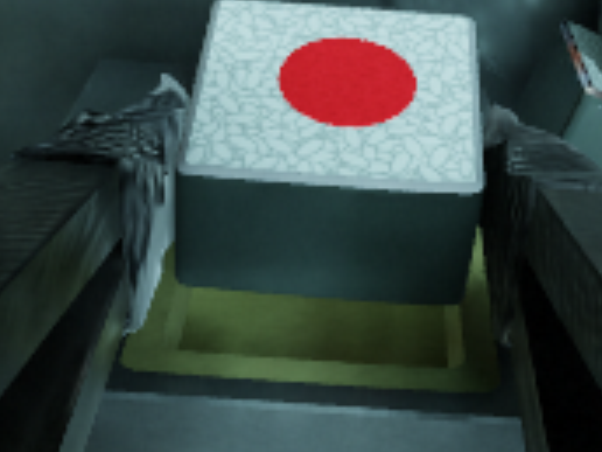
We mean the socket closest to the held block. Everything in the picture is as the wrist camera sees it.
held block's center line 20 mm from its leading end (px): (339, 91)
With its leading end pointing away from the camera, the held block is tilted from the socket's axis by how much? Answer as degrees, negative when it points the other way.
14
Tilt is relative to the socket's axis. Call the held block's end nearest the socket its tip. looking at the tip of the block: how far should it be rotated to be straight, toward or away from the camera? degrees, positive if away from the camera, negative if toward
-14°
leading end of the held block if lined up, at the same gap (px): (327, 197)
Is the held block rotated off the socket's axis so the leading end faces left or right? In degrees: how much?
left, 1°
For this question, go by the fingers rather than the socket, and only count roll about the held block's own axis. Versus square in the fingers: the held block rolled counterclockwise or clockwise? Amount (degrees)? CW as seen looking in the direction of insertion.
0°
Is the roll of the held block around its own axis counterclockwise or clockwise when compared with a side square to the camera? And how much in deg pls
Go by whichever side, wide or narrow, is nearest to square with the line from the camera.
counterclockwise, 1°
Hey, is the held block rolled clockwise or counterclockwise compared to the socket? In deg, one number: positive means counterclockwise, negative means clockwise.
0
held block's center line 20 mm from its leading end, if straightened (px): (339, 73)
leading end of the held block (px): (328, 203)
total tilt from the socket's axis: 14°
